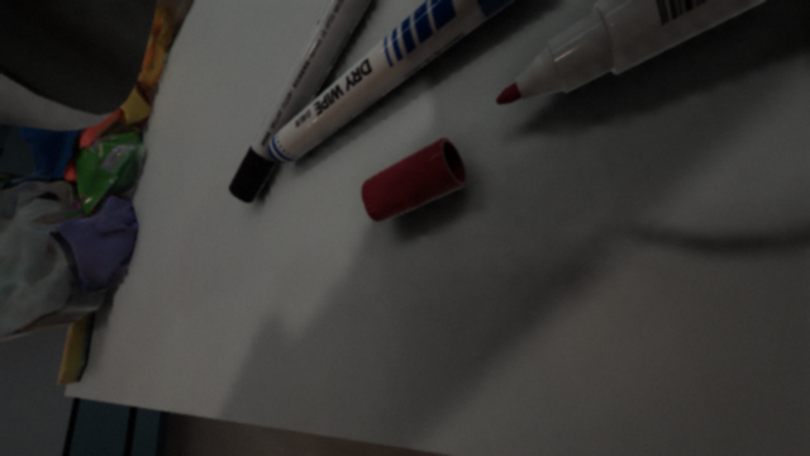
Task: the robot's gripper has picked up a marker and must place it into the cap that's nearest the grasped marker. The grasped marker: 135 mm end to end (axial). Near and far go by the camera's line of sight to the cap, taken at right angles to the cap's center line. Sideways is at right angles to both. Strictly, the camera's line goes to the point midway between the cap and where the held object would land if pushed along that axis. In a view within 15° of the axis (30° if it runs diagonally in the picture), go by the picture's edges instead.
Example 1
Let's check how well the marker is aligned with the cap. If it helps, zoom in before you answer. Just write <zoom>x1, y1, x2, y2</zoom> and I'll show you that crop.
<zoom>370, 10, 670, 310</zoom>
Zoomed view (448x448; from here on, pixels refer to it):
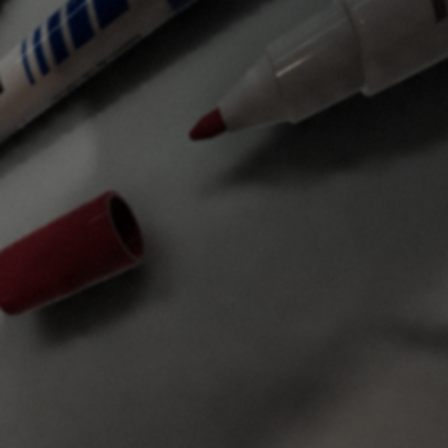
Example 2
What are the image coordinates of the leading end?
(189, 137)
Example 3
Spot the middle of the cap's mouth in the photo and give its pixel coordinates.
(127, 226)
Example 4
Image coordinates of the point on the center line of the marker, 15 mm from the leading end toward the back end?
(284, 84)
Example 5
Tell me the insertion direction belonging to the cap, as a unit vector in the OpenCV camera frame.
[-0.78, 0.29, 0.55]
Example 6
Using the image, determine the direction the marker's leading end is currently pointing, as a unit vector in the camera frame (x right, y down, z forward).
[-0.76, 0.27, 0.58]
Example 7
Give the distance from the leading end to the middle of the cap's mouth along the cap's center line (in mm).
15.1 mm
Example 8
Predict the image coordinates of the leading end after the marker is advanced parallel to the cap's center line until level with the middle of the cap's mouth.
(114, 179)
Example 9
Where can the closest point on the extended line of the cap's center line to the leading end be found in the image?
(206, 188)
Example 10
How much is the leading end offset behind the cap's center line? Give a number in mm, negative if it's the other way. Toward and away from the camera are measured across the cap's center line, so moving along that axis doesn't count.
4.6
